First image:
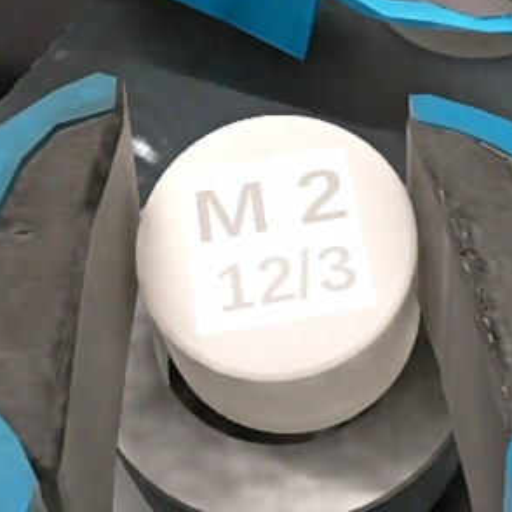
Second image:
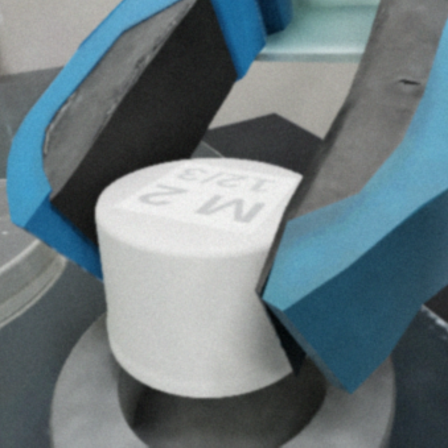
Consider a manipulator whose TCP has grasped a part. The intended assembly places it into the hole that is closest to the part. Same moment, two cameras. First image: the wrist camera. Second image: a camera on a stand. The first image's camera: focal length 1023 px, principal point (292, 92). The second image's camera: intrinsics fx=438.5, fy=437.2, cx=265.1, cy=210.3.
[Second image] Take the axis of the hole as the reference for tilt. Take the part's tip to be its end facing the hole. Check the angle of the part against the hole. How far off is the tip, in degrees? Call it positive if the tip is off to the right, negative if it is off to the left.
-5°

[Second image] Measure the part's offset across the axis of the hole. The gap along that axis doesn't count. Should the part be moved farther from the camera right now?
No

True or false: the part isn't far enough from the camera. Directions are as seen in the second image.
False

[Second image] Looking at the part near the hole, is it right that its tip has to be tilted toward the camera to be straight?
No
